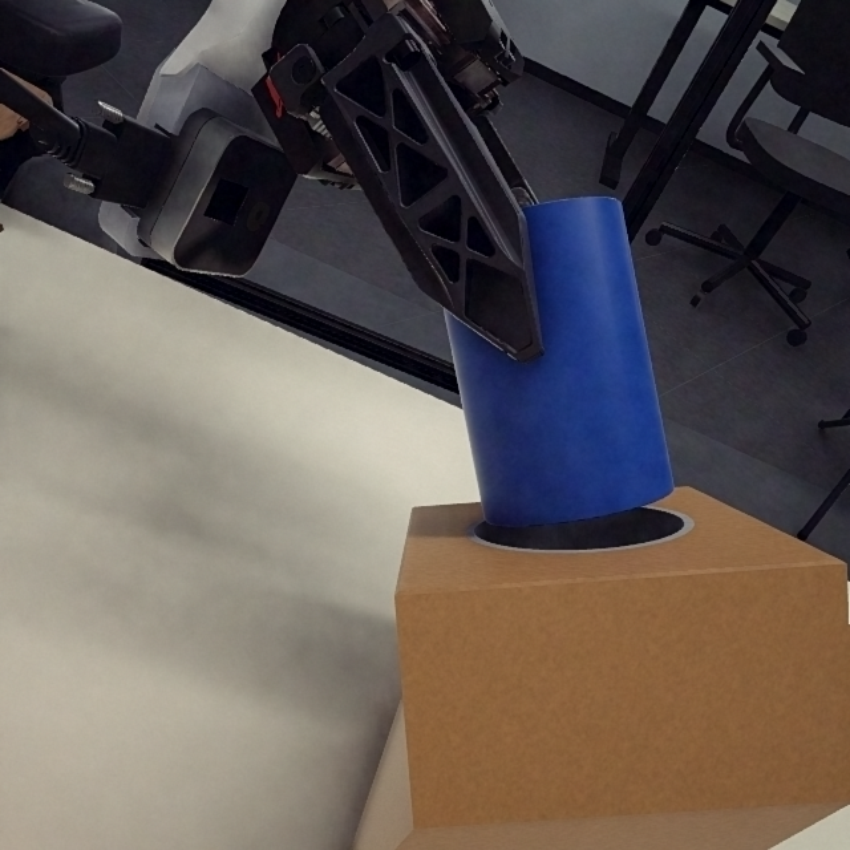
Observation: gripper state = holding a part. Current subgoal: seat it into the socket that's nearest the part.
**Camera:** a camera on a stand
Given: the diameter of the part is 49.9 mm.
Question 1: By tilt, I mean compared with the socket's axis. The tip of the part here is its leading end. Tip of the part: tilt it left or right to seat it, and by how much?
Left by 7°

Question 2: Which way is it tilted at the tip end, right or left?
right

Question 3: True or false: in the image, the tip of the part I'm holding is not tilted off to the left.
True

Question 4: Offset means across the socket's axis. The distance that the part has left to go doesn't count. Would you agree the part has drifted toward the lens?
No

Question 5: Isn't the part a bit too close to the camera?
No
